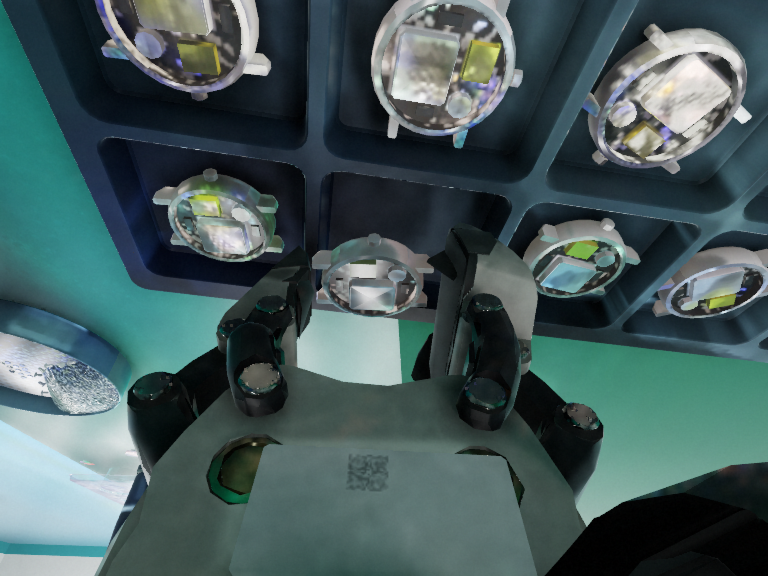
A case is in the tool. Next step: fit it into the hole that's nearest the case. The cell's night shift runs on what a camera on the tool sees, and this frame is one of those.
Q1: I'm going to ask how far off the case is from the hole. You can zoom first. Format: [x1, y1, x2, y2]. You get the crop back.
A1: [220, 120, 620, 520]
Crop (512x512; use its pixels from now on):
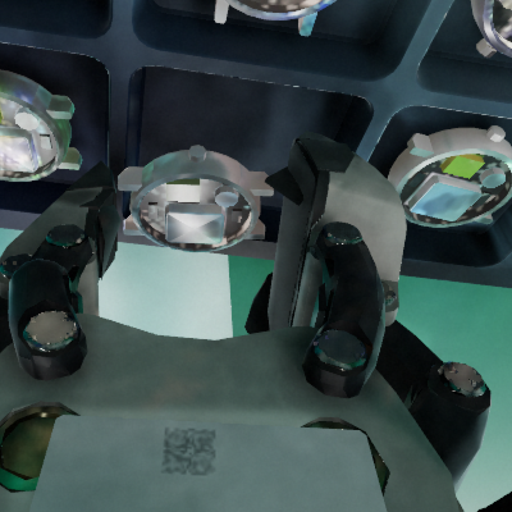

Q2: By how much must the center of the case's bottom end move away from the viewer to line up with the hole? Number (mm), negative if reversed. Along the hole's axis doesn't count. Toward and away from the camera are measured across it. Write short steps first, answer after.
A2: Leading end at (195, 190), hole at (234, 169)
Gap along the axis ≈ 2.6 mm
Pushed straight in, it lands at (196, 184)
Its miss has a component of 15.8 px away from the viewer
Scale that way ≈ 2.34 px/mm
Offset = 15.8 / 2.34 = 6.8 mm
Answer: -6.8

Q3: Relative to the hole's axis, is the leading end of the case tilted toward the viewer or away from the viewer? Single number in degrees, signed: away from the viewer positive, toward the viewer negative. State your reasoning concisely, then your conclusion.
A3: Leading end at (195, 190)
10 mm back along its center line: (195, 217)
If it were straight, that would be at (194, 217)
The difference has a component of 0.1 px away from the viewer
At about 2.22 px/mm, that's 0.1 / 2.22 = 0.0 mm
Its back end leans asin(0.0 / 10) = 0° that way
Answer: 0
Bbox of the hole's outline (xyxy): [122, 62, 380, 245]
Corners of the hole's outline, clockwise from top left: (131, 62), (380, 100), (307, 245), (122, 223)
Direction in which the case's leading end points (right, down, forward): [0.01, -0.78, 0.63]
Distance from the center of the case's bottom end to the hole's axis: 12.8 mm
